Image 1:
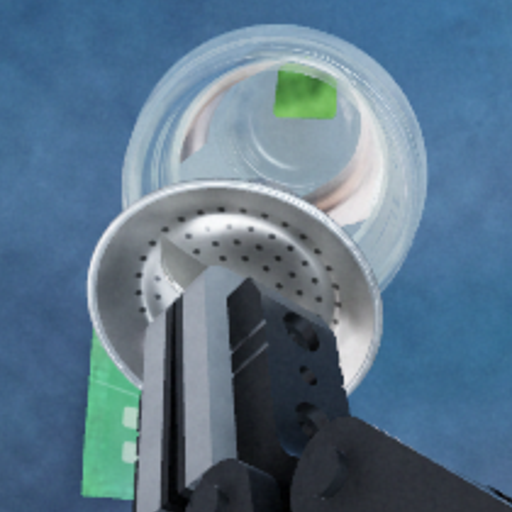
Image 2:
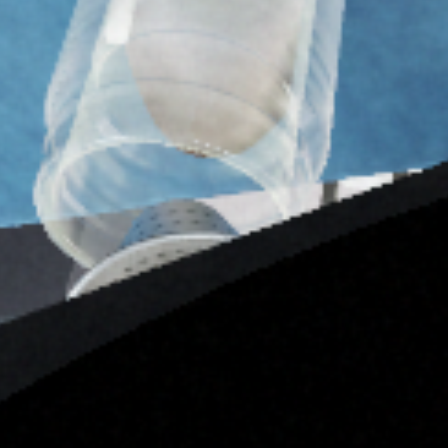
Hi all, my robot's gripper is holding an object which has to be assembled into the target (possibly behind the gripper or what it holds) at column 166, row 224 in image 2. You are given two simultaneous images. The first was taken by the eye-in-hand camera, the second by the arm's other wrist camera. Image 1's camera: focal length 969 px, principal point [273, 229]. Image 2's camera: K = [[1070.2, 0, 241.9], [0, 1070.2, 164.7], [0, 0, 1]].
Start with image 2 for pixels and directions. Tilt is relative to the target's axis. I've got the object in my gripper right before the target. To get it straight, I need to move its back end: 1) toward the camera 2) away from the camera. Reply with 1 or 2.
2

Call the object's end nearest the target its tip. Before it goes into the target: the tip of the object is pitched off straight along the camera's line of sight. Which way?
Away from the lens

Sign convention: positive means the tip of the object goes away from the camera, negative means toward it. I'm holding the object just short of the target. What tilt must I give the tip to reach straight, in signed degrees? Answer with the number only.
-17.0

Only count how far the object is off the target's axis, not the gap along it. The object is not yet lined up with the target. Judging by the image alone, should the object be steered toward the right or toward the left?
Toward the left

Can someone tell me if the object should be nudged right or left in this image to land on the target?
It should be nudged left.

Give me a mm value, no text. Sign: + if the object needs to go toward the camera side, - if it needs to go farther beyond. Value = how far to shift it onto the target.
-4.6

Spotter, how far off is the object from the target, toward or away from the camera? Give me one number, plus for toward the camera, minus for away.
+4.6 mm

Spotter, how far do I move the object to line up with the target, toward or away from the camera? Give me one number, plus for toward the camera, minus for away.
-4.6 mm

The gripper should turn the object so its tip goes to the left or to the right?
So the tip goes to the right.

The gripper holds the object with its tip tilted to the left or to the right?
The tip is tilted to the left.
